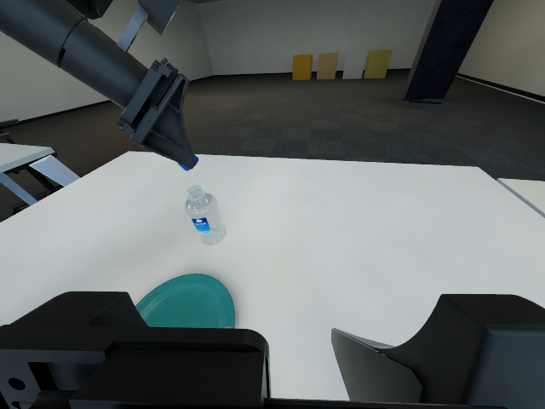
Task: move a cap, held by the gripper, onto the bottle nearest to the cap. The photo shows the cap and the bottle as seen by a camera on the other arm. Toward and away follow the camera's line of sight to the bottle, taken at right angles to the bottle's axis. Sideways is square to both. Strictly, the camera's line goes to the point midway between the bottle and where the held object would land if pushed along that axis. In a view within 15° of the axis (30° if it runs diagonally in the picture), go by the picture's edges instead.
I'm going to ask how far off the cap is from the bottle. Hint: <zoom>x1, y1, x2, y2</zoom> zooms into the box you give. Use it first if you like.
<zoom>150, 140, 250, 240</zoom>
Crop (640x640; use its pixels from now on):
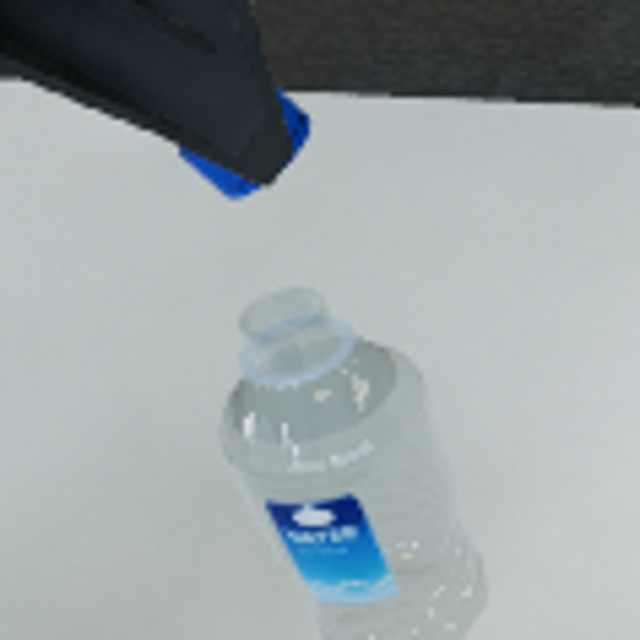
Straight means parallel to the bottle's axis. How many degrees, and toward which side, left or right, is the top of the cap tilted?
26 degrees, left
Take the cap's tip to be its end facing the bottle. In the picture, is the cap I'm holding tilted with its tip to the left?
No
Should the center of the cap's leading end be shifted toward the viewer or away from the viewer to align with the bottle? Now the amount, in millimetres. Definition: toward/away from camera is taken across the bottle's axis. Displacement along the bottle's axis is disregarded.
Can't tell exactly from this view: probably between 9 mm toward and 3 mm away. I'd look again from closer, or from another side.
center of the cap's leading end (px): [267, 156]
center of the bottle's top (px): [282, 312]
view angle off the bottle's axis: 59°
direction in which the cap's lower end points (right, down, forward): [0.46, 0.54, 0.70]
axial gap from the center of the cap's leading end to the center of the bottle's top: 42 mm
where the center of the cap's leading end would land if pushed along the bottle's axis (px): [319, 288]
